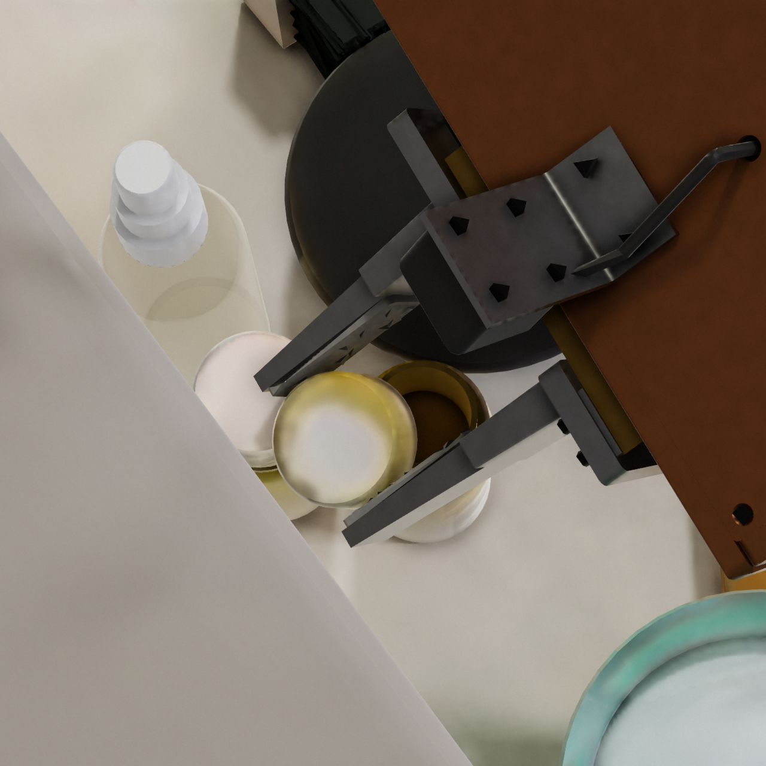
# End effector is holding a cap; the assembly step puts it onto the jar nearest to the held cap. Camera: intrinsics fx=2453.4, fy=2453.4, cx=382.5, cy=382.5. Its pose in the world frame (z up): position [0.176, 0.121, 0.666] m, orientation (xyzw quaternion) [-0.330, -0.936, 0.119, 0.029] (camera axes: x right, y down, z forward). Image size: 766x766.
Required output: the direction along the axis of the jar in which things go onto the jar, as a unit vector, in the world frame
[0.00, 0.00, -1.00]
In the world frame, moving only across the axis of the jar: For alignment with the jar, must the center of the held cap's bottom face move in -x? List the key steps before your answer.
Move right ≈ 15.5 mm, along [-0.78, 0.62, 0.00]
Move down in the image ≈ -8.2 mm, along [0.62, 0.78, 0.00]
x: 15.5 × -0.78 + -8.2 × 0.62 = -17.2 mm
=> Yes
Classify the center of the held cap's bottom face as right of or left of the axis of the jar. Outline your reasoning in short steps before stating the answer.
Lower end at [355, 441], jar at [422, 414]
Gap along the axis ≈ 8.4 mm
Pushed straight on, it lands at [356, 448]
Its miss has a component of 65.5 px left
Scale that way ≈ 4.23 px/mm
Offset = 65.5 / 4.23 = 15.5 mm
=> Left
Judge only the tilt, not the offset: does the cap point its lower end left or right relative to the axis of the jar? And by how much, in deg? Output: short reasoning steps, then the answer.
Lower end at [355, 441]
10 mm back along its center line: [339, 439]
If it were straight, that would be at [353, 431]
The difference has a component of 14.5 px left
At about 4.36 px/mm, that's 14.5 / 4.36 = 3.3 mm
Its back end leans asin(3.3 / 10) = 19° that way, so its lower end points right
=> Right, 19°
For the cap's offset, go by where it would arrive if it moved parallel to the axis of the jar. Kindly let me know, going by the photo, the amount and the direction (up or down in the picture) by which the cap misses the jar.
Down, 8.2 mm
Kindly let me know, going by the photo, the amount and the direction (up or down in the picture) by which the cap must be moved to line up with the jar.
Up, 8.2 mm
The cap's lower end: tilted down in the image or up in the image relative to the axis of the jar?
Up
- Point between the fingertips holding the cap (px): [323, 456]
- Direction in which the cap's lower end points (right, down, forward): [0.35, 0.05, 0.93]
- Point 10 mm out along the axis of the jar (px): [421, 404]
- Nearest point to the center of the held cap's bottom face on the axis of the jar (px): [421, 406]
